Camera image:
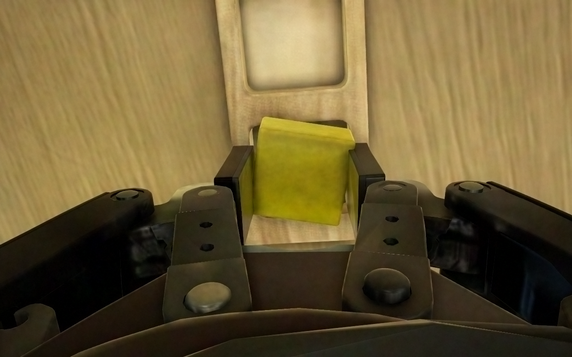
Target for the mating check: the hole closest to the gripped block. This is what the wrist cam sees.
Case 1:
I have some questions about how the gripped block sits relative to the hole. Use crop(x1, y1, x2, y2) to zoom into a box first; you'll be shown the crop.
crop(200, 10, 430, 240)
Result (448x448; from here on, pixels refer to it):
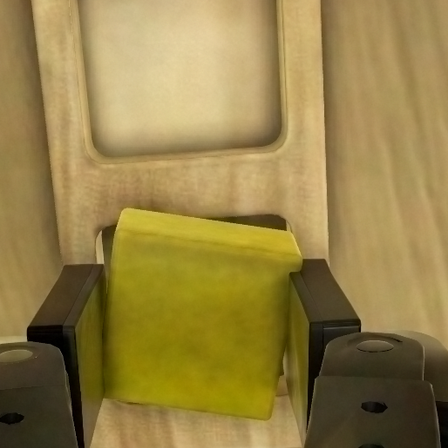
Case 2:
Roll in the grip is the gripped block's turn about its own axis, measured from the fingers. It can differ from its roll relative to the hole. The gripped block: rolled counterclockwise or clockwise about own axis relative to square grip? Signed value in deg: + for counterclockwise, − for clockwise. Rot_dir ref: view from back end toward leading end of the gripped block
-10
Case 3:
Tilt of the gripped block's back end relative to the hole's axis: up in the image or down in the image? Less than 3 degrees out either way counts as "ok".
Down
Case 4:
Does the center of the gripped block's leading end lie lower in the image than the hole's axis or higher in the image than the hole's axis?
Higher
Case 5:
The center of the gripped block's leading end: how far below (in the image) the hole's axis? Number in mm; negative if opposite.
-7.2
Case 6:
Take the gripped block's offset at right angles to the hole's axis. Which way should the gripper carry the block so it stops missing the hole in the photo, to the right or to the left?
It should carry it to the right.
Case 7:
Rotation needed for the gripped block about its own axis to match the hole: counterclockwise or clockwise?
Counterclockwise
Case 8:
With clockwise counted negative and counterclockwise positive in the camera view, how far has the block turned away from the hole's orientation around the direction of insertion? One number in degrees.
-12°
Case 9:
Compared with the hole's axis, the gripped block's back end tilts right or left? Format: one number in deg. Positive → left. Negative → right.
0
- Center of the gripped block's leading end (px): (195, 297)
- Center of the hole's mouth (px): (198, 312)
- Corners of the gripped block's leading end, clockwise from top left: (122, 205), (294, 230), (264, 384), (102, 361)
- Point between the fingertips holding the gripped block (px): (195, 310)
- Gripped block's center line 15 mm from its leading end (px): (195, 325)
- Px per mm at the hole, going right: 4.9
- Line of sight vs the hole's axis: 16 degrees
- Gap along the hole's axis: 15.6 mm
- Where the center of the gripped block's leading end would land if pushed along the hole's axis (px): (196, 278)
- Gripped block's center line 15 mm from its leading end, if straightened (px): (195, 320)
